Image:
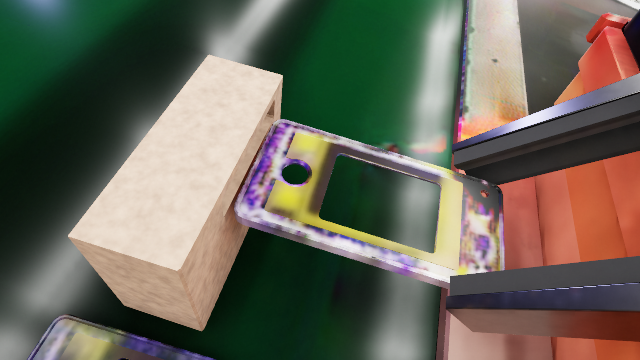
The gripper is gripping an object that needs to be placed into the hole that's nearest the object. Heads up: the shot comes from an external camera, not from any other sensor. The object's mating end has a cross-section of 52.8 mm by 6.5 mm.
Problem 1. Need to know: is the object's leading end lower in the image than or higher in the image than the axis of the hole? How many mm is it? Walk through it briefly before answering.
Leading end at (254, 164), hole at (251, 153)
Gap along the axis ≈ 2.9 mm
Pushed straight in, it lands at (248, 162)
Its miss has a component of 9.5 px down in the image
Scale that way ≈ 2.42 px/mm
Offset = 9.5 / 2.42 = 3.9 mm
So: lower, 3.9 mm

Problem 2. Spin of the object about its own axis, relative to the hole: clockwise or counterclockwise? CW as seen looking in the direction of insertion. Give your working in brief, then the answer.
Across its leading end, its midline runs from (231, 214) to (274, 122)
Matched to the hole, that would run from (231, 213) to (274, 123)
So it's rolled about 2° counterclockwise
So: counterclockwise

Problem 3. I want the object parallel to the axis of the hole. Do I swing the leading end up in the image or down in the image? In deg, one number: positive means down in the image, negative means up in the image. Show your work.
Leading end at (254, 164)
50 mm back along its center line: (371, 200)
If it were straight, that would be at (372, 198)
The difference has a component of 1.6 px down in the image
At about 2.46 px/mm, that's 1.6 / 2.46 = 0.7 mm
Its back end leans asin(0.7 / 50) = 1° that way, so its leading end points up in the image
So: 1

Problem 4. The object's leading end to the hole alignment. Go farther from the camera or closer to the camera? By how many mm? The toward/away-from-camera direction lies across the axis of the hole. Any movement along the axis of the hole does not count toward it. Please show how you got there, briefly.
Leading end at (254, 164), hole at (251, 153)
Gap along the axis ≈ 2.9 mm
Pushed straight in, it lands at (248, 162)
Its miss has a component of 0.4 px closer to the camera
Scale that way ≈ 0.6 px/mm
Offset = 0.4 / 0.6 = 0.7 mm
So: farther, 0.7 mm
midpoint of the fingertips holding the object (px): (455, 229)
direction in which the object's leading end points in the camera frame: [-0.96, -0.29, 0.03]
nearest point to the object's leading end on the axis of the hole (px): (257, 155)
